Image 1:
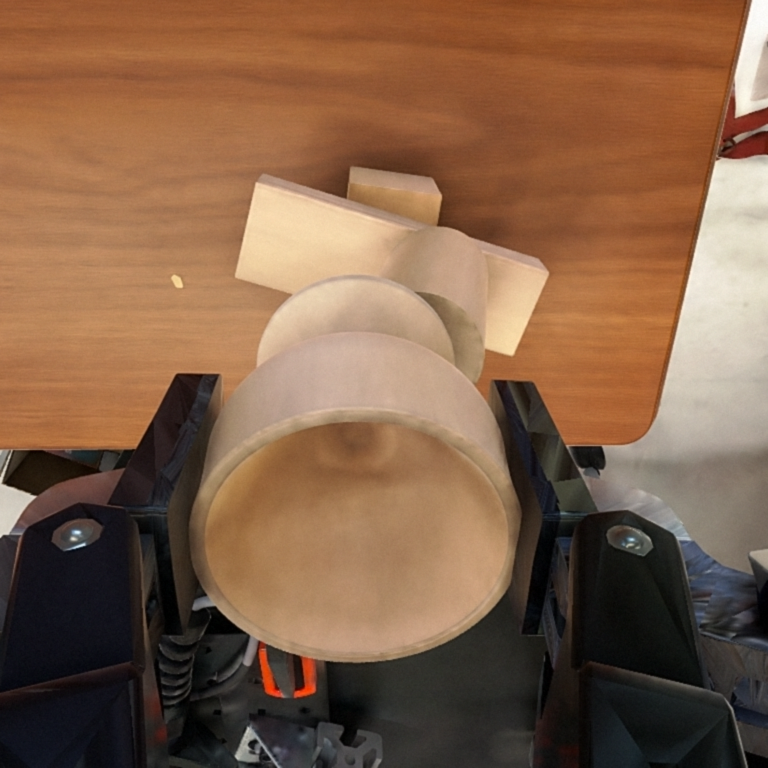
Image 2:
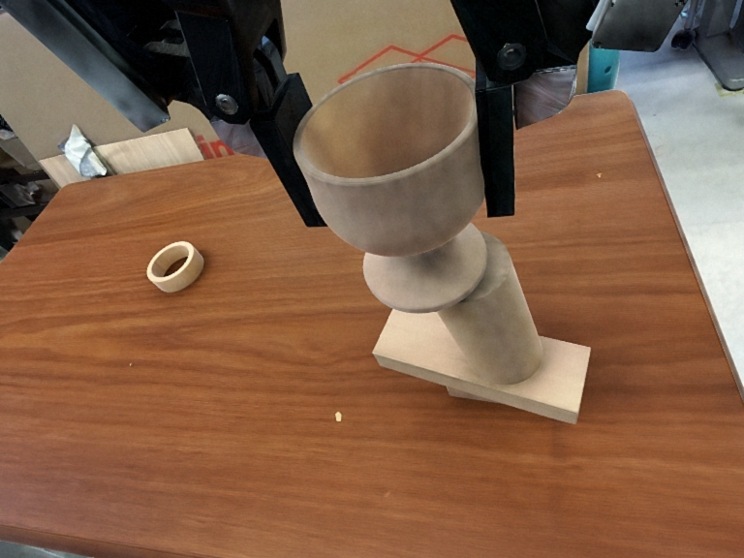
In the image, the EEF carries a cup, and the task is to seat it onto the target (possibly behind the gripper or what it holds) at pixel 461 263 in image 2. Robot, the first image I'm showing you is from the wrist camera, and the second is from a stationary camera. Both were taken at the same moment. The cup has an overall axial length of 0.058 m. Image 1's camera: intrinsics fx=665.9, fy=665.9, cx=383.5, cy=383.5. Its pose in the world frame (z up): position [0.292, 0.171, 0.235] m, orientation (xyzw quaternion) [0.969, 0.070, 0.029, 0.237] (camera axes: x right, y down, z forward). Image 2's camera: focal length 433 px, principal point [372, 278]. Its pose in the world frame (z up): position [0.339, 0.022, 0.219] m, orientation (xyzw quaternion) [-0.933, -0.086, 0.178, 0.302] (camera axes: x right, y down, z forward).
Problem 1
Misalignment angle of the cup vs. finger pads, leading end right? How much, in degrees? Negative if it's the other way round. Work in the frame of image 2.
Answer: 0

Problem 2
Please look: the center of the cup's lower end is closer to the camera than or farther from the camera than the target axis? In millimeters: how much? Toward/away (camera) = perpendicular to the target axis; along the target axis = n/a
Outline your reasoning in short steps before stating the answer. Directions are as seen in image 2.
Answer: Image 2: leading end at [424, 263], target at [461, 263]
Image 1: leading end at [356, 364], target at [413, 360]
Let g be the gap along the axis, d the offset away from image 2's camera, and s the offset to the right in image 2
s ≈ -11.9 mm
In image 2 it looks 2.5 mm out along the axis: 0.63 g + 0.77 d + 0.05 s = 2.5
In image 1 it looks -0.9 mm out along the axis: 0.43 g - 0.9 d - 0.06 s = -0.9
Solving: g = 1.7 mm, d = 2.6 mm
=> 2.6 mm farther

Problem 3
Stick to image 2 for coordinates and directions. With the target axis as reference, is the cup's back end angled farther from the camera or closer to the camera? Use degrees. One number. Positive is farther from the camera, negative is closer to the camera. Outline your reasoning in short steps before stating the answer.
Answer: If it were straight, the cup would be seen about 40° from end-on
It's seen about 39° from end-on
Its back end leans 40 - 39 = 1° closer to the camera, so its leading end points farther from the camera
=> -1
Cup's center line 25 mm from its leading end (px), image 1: [357, 426]
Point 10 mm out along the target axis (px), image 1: [416, 381]
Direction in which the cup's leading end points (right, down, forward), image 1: [-0.04, -0.48, 0.88]
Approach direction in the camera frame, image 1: [-0.02, -0.46, 0.89]
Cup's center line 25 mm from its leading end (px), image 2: [410, 212]
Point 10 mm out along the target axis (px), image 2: [457, 244]
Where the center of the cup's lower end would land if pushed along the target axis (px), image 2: [425, 266]
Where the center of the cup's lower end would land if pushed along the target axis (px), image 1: [356, 360]

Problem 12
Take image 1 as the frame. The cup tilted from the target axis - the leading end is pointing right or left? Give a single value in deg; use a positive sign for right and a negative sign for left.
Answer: -1
